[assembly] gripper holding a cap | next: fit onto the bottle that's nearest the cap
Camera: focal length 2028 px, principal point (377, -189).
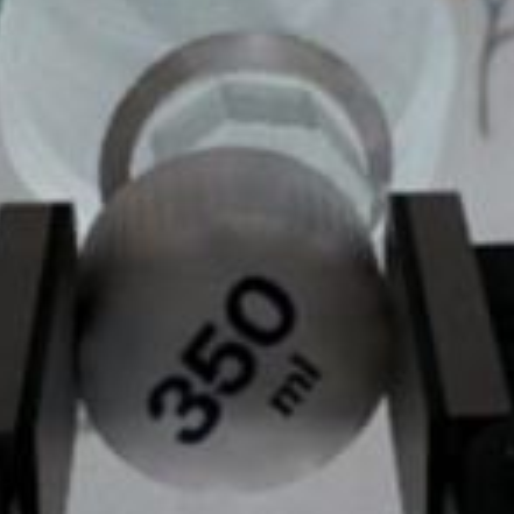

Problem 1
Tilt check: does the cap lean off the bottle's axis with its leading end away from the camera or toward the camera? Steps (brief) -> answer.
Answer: Leading end at (226, 282)
10 mm back along its center line: (233, 337)
If it were straight, that would be at (232, 331)
The difference has a component of 5.8 px away from the camera
At about 9.74 px/mm, that's 5.8 / 9.74 = 0.6 mm
Its tail end leans asin(0.6 / 10) = 3° that way, so its leading end points toward the camera
=> Toward
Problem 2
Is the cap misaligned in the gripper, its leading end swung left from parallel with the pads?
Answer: Yes
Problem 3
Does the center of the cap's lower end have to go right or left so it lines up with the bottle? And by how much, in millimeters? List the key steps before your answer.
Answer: Leading end at (226, 282), bottle at (257, 228)
Gap along the axis ≈ 10.2 mm
Pushed straight on, it lands at (220, 236)
Its miss has a component of 37.5 px left
Scale that way ≈ 9.78 px/mm
Offset = 37.5 / 9.78 = 3.8 mm
=> 3.8 mm right
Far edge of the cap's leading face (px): (246, 411)
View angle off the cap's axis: 30 degrees
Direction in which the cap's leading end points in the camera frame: [-0.14, -0.29, 0.95]
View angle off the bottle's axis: 25 degrees
